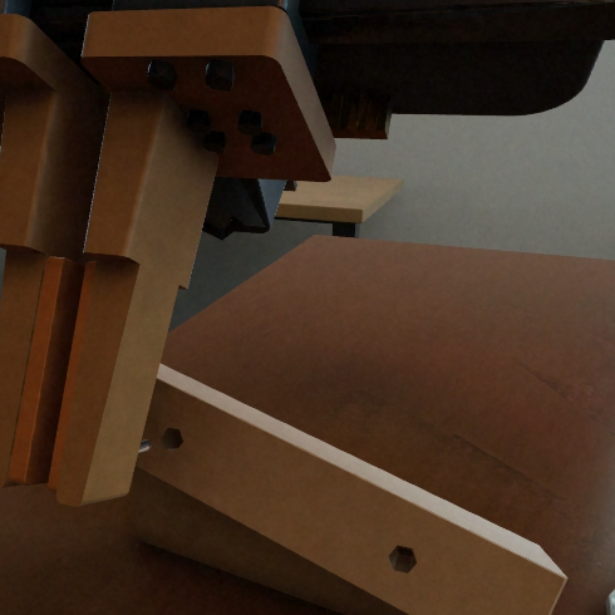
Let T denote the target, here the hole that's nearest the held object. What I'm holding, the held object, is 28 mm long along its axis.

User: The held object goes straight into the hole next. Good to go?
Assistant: Not yet. Tilt the held object's back end 8 degrees up in the image and 3 degrees closer to the camera, pivoting on its leading end. Shift the held object 0.9 mm up in the image and 1.9 mm farther from the camera. Then push it straight in.

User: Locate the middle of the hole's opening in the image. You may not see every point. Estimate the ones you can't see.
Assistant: (171, 439)

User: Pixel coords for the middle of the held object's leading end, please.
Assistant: (147, 444)

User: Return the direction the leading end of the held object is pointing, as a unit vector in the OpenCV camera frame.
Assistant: [0.30, -0.05, 0.95]

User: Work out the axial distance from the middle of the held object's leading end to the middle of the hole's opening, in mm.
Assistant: 15.1

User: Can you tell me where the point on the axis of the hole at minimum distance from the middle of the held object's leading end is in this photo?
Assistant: (139, 440)

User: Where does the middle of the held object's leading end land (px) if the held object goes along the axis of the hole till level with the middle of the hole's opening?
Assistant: (179, 443)

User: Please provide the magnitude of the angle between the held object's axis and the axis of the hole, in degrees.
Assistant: 8
